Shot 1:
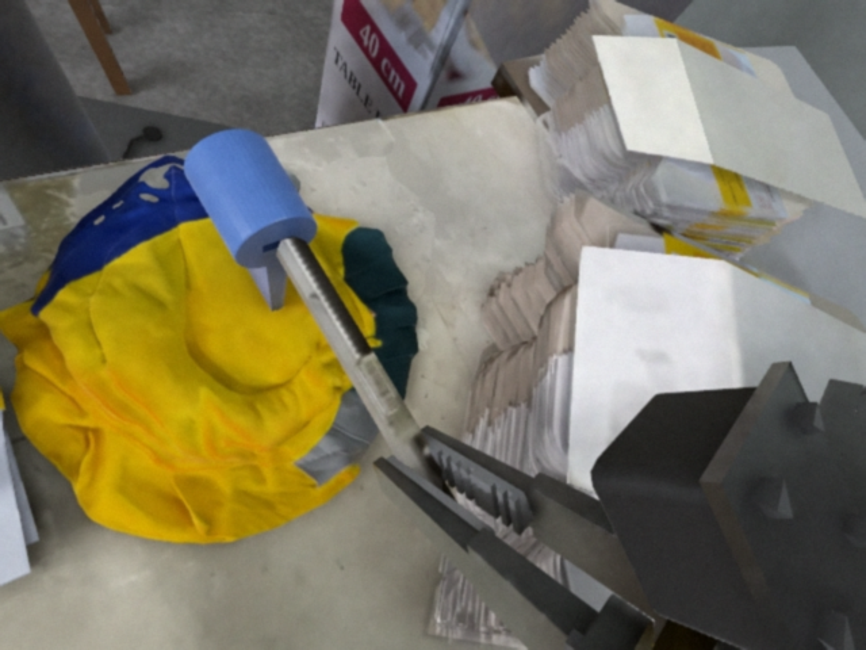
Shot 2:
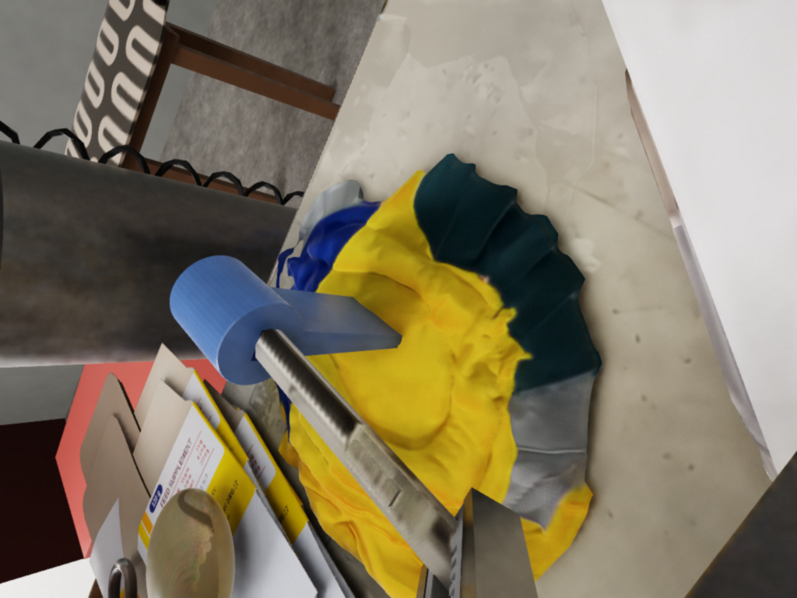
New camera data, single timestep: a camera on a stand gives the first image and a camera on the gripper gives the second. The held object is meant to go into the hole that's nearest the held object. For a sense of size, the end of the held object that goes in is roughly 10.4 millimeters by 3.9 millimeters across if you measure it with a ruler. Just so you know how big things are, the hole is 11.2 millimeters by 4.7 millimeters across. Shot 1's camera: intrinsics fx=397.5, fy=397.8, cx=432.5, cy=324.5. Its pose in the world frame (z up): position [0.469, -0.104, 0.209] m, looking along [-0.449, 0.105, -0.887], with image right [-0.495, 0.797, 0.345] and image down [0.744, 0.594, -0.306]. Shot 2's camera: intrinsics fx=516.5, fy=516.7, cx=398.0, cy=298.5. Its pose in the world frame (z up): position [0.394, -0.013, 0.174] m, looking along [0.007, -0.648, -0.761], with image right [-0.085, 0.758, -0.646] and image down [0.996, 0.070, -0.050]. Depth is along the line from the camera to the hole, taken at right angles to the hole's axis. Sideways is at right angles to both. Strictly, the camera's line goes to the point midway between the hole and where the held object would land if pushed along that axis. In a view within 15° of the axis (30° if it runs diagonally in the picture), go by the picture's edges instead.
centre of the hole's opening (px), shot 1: (278, 244)
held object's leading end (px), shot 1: (287, 241)
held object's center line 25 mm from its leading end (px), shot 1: (323, 301)
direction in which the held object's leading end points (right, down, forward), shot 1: [-0.53, -0.83, 0.14]
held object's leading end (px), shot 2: (264, 339)
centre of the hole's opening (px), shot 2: (262, 345)
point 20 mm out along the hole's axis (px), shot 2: (297, 381)
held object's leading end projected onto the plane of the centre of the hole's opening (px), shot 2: (263, 337)
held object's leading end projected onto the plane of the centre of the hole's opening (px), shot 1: (286, 239)

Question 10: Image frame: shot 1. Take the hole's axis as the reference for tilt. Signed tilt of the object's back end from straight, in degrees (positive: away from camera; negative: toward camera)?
-3°

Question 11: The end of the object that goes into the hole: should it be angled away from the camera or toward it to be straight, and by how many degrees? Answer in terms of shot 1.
Toward the camera, 3°

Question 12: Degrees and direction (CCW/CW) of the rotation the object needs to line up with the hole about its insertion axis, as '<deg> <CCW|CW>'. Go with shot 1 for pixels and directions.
8 CCW

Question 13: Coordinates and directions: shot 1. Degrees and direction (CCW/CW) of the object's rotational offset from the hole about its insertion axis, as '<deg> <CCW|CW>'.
8 CW

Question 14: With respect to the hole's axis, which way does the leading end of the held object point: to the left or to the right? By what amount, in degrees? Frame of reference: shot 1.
0 degrees
